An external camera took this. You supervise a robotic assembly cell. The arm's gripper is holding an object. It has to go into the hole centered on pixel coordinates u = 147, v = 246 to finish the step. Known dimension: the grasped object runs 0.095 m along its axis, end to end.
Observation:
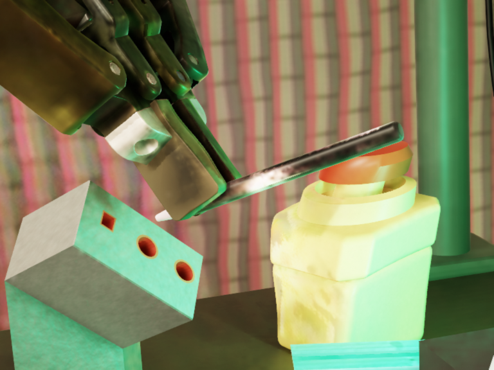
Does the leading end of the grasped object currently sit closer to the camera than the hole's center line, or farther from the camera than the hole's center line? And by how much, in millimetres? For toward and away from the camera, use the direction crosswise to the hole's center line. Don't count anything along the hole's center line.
3 mm closer
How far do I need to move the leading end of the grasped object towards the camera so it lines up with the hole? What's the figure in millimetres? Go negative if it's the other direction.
-3
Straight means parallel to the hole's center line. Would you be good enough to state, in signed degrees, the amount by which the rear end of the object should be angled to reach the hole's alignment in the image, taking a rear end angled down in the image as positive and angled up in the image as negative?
-6°
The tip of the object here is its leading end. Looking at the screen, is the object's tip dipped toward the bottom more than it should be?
No
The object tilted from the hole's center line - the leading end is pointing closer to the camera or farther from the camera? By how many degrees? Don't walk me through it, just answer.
12 degrees closer
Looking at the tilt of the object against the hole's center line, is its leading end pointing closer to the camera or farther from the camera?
Closer
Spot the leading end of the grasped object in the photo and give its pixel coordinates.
x=156, y=218
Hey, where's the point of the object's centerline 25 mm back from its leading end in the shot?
x=216, y=197
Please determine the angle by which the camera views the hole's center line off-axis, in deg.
48
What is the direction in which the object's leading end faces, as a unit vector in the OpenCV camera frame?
[-0.86, 0.31, 0.41]
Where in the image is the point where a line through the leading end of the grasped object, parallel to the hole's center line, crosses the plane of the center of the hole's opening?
x=133, y=230
